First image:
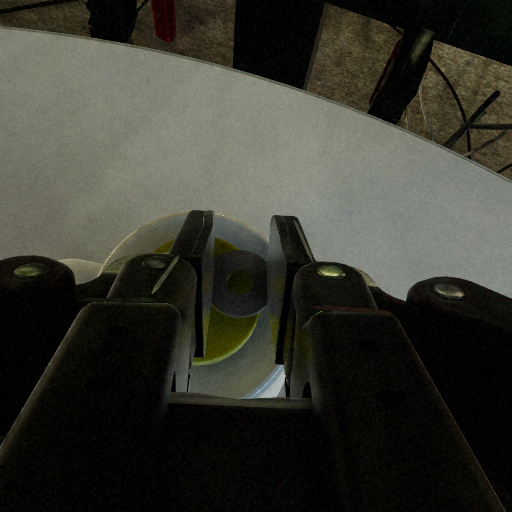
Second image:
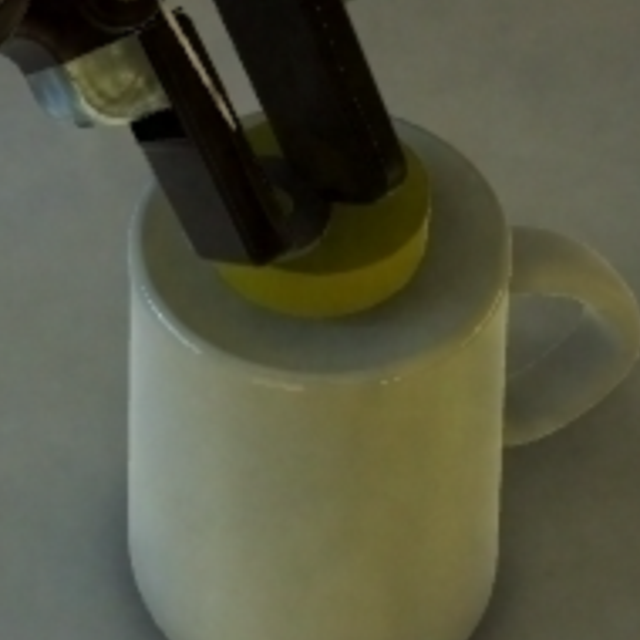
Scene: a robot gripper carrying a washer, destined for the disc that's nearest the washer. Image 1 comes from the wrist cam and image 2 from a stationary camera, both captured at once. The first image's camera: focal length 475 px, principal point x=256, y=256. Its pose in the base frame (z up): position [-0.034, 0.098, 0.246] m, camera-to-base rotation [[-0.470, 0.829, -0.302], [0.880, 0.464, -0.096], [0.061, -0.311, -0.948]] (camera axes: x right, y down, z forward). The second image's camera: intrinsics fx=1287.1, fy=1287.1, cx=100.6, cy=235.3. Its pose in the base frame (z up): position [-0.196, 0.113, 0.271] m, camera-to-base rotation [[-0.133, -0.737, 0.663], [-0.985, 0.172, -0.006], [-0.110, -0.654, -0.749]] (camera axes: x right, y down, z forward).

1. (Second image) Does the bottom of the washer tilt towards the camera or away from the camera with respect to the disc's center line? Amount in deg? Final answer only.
6° away
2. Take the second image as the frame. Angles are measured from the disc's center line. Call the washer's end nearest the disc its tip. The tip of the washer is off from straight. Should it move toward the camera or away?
toward
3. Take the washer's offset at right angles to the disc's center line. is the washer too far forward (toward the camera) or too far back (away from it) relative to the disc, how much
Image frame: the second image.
too far forward, 9 mm
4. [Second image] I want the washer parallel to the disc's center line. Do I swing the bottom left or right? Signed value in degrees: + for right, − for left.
5
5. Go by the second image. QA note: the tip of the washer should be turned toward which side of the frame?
Right
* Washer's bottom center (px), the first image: x=239, y=284
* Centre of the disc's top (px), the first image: x=196, y=295
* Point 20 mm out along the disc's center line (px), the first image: x=192, y=275
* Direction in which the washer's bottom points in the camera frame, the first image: [-0.07, 0.43, 0.90]
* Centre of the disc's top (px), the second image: x=316, y=188
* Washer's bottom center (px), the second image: x=268, y=211
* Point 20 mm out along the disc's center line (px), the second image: x=318, y=97
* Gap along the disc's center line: 5 mm
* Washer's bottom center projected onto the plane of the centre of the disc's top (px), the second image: x=269, y=231
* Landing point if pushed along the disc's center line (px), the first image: x=238, y=288
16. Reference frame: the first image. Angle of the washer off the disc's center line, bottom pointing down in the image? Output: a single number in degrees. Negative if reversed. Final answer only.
7
